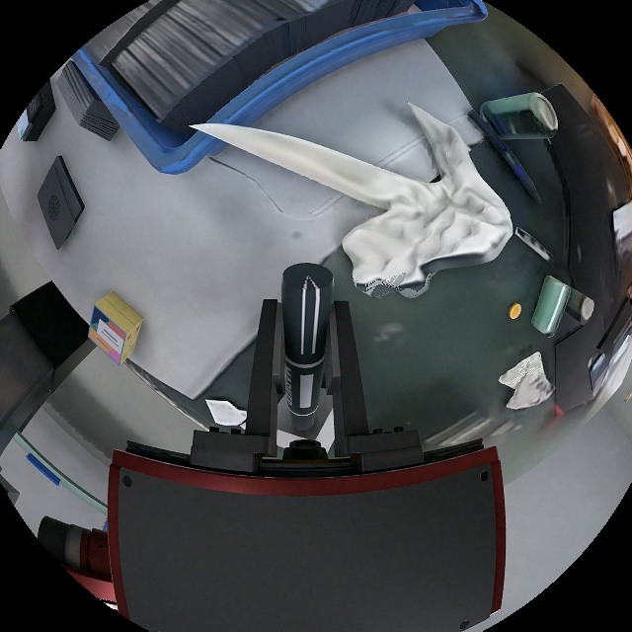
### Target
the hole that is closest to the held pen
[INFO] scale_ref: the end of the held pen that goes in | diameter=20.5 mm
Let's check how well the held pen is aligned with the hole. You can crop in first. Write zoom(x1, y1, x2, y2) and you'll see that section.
zoom(230, 360, 360, 490)
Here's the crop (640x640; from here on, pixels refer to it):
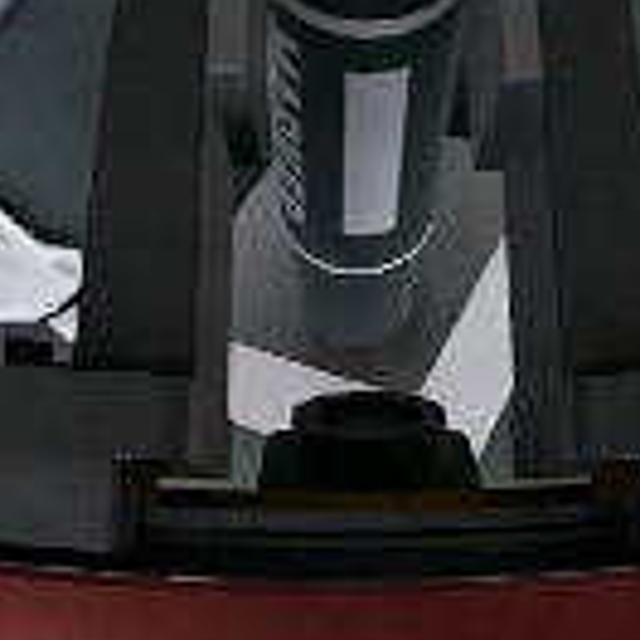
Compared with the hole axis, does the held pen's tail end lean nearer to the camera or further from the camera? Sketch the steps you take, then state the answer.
Leading end at (353, 294)
50 mm back along its center line: (358, 147)
If it were straight, that would be at (268, 85)
The difference has a component of 72.9 px nearer to the camera
At about 4.61 px/mm, that's 72.9 / 4.61 = 15.8 mm
Its tail end leans asin(15.8 / 50) = 18° that way, so its leading end points further from the camera
Answer: Nearer
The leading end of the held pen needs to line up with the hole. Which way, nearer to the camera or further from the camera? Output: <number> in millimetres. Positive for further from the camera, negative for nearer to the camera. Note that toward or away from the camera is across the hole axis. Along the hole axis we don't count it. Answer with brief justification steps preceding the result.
Leading end at (353, 294), hole at (367, 297)
Gap along the axis ≈ 9.1 mm
Pushed straight in, it lands at (366, 324)
Its miss has a component of 24.5 px nearer to the camera
Scale that way ≈ 4.24 px/mm
Offset = 24.5 / 4.24 = 5.8 mm
Answer: 5.8
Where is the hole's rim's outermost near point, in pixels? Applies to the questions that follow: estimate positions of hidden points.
(388, 345)
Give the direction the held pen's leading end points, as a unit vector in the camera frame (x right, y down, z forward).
[-0.06, 0.74, 0.67]
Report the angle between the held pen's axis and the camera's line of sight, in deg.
24
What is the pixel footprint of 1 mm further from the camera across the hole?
4.2
